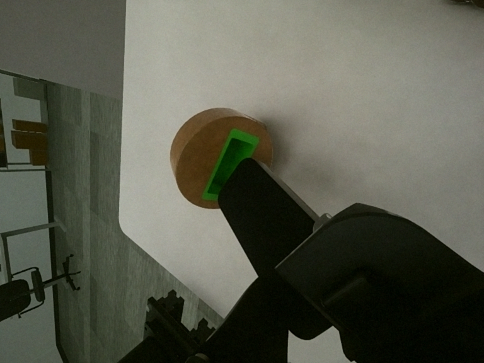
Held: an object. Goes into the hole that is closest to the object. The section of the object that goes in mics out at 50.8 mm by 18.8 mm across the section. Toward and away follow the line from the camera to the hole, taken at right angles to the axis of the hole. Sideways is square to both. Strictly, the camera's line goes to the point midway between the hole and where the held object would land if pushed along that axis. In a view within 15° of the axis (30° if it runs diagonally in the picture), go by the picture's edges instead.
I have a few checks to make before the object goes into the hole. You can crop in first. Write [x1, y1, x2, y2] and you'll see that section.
[140, 120, 340, 320]
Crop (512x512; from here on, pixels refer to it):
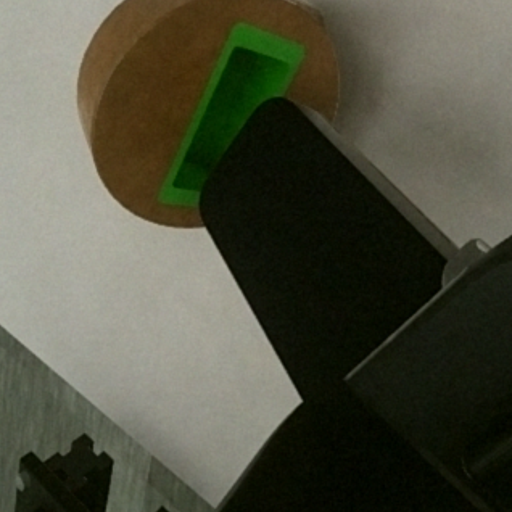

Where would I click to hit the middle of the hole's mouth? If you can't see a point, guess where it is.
[230, 127]

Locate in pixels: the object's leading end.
[246, 149]

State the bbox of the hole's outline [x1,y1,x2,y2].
[170, 43, 291, 194]

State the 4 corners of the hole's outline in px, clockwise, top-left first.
[235, 43], [291, 64], [225, 194], [170, 188]

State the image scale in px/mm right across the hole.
2.9

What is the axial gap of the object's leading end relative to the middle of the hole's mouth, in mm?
8.6 mm

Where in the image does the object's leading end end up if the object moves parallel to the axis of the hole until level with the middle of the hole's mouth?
[236, 137]

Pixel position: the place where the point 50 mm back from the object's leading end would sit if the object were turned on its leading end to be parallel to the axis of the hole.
[328, 250]

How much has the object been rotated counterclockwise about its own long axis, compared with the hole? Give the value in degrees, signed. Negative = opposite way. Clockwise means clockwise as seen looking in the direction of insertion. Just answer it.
-8

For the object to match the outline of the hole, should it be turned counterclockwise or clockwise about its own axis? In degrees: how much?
Counterclockwise, 8°

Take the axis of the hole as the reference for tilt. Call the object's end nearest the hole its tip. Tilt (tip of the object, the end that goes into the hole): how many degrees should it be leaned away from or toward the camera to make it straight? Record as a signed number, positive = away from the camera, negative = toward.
6°

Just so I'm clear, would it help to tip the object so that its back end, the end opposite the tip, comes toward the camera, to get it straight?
Yes

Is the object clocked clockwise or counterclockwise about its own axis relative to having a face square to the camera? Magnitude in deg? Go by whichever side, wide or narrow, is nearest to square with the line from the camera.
Counterclockwise, 25°

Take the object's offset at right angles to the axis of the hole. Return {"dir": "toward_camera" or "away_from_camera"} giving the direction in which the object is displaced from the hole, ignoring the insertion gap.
{"dir": "away_from_camera"}

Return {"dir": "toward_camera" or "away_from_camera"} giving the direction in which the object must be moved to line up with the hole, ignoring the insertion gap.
{"dir": "toward_camera"}
